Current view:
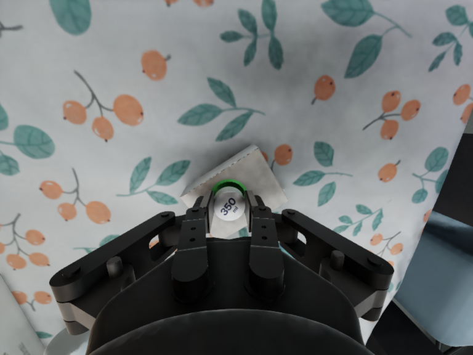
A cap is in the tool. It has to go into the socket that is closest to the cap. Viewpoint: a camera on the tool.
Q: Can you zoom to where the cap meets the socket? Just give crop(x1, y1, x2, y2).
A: crop(200, 140, 300, 240)
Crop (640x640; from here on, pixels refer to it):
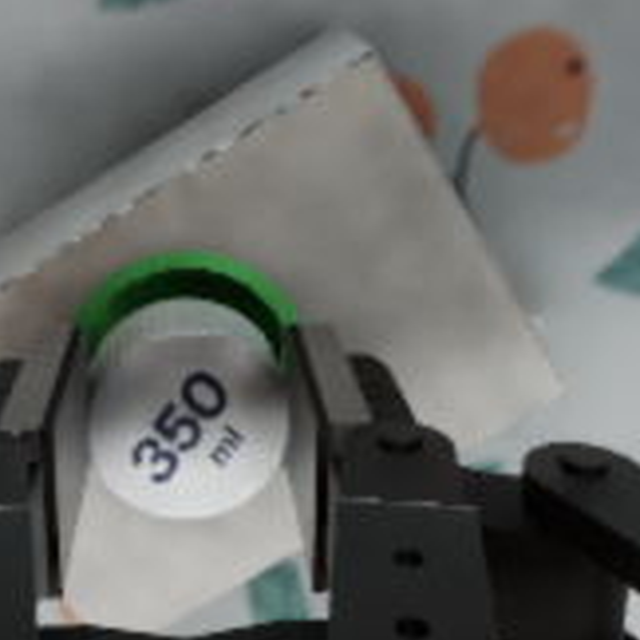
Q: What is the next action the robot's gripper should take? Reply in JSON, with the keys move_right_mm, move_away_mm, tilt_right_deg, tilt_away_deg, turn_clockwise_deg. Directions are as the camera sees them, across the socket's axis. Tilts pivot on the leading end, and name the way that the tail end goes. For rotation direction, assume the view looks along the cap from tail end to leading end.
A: {"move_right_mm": 0.6, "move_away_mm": -2.5, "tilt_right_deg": -1, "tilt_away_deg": 2, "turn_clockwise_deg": 0}
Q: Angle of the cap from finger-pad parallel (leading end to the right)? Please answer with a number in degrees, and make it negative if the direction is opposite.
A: -3
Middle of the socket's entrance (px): (185, 367)
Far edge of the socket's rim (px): (194, 460)
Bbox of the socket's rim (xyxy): [79, 268, 289, 460]
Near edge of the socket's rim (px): (177, 268)
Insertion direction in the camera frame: [-0.08, -0.31, 0.95]
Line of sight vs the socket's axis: 25 deg
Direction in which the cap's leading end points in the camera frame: [-0.09, -0.27, 0.96]
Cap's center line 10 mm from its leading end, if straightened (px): (186, 418)
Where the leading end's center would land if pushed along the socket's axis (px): (183, 382)
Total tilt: 2 deg
